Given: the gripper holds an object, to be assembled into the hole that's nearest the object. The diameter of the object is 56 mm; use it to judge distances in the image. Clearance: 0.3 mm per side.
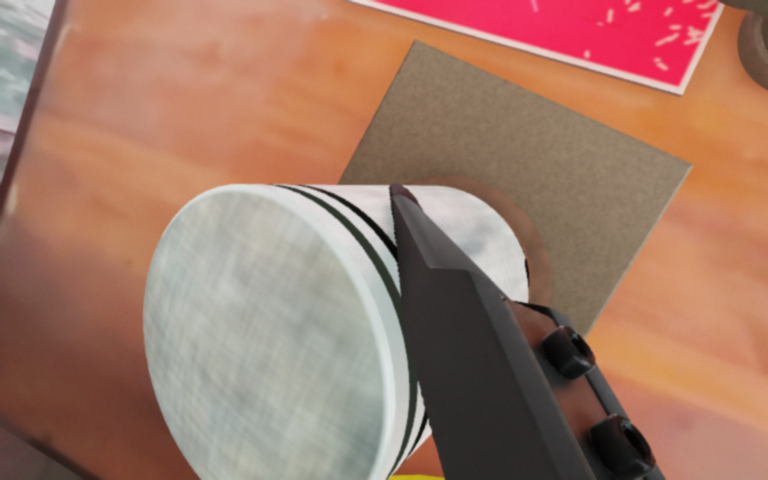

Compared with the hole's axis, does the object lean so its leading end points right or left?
right
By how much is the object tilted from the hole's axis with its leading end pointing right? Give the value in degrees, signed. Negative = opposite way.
+17
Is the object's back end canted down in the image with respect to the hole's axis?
yes
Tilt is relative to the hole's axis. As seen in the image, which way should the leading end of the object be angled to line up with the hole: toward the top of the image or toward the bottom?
bottom
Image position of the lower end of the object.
(431, 283)
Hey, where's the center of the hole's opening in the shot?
(439, 280)
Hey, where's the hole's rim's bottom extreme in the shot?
(440, 369)
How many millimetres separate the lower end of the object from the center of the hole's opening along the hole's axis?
Unclear from nearly end-on: probably 13 to 29 mm. A side view would help.
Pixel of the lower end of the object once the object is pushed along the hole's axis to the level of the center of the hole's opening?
(439, 280)
